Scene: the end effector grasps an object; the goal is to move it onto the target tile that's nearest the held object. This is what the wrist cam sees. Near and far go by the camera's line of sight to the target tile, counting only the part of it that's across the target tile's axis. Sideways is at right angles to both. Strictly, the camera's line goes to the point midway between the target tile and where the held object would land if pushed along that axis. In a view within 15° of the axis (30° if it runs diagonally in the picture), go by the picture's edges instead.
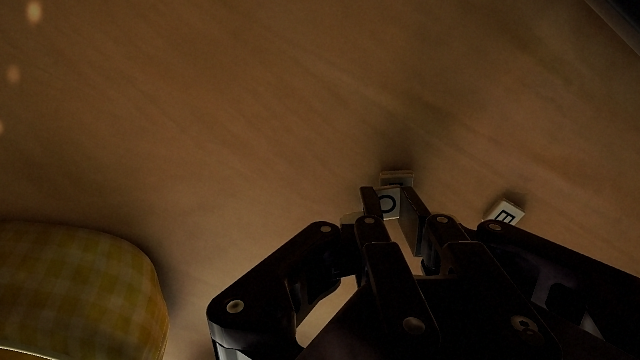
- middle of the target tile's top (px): (395, 191)
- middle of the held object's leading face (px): (384, 201)
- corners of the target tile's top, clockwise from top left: (380, 177), (413, 175), (411, 205), (378, 207)
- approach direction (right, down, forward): [-0.02, -0.41, 0.91]
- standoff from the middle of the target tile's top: 4.3 mm
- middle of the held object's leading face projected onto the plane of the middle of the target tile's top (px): (382, 198)
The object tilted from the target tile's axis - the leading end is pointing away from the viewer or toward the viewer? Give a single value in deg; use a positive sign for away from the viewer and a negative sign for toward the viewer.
9.3
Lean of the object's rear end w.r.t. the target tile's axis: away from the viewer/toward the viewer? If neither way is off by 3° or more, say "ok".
toward
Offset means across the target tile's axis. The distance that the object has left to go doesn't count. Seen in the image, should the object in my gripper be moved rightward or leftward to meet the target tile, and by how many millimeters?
Rightward, 8.4 mm
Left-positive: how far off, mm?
8.4 mm
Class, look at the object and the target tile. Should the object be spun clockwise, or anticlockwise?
clockwise
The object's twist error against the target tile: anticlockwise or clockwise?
The twist error is anticlockwise.
